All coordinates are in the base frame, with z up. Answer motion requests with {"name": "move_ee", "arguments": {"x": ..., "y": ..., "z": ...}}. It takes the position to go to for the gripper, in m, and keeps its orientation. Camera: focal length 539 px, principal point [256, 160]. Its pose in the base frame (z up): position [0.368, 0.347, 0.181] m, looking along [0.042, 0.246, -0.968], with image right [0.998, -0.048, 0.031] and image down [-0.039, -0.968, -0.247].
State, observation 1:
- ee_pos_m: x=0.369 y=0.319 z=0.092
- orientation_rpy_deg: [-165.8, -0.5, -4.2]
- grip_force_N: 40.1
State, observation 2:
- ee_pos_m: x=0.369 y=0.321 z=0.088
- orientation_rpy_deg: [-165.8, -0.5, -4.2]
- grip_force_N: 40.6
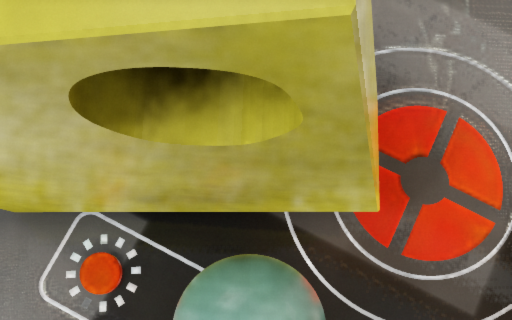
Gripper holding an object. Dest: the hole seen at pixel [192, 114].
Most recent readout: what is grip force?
40.6 N
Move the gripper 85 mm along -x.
{"name": "move_ee", "arguments": {"x": 0.284, "y": 0.321, "z": 0.088}}
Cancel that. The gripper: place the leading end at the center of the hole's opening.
{"name": "move_ee", "arguments": {"x": 0.362, "y": 0.338, "z": 0.106}}
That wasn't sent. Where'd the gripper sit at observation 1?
x=0.369 y=0.319 z=0.092
